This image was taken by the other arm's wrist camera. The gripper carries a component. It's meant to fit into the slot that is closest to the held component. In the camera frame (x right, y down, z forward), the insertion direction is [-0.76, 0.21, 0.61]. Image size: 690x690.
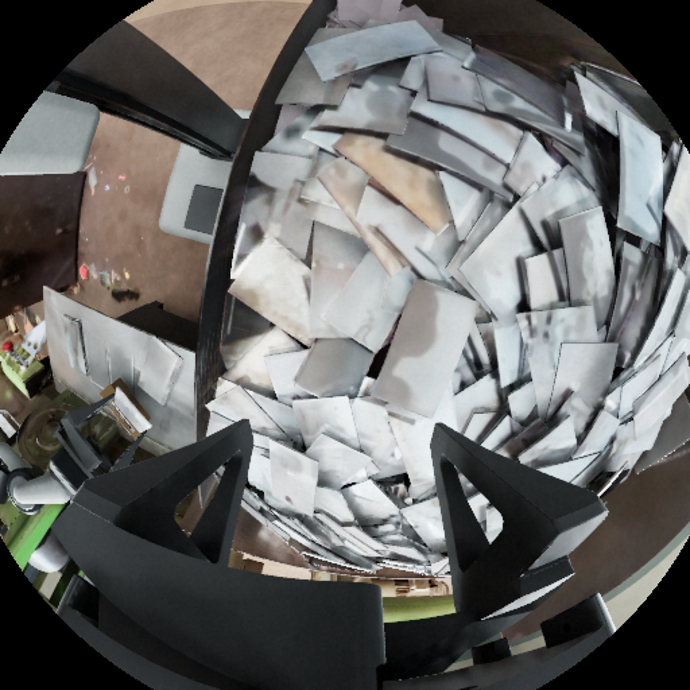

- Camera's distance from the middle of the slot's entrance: 48.9 cm
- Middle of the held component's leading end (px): (127, 417)
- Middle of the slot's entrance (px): (120, 414)
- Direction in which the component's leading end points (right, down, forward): [-0.74, 0.33, 0.58]
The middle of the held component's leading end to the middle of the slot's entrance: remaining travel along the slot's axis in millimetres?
Hard to tell from nearly end-on: probably 8 to 58 mm. A look from the side would help.
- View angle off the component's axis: 7.5°
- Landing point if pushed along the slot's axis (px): (125, 417)
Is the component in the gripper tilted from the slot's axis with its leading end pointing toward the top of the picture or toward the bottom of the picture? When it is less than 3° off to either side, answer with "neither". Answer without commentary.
Down
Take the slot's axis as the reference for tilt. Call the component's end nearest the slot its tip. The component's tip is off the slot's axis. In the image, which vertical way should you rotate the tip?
Up
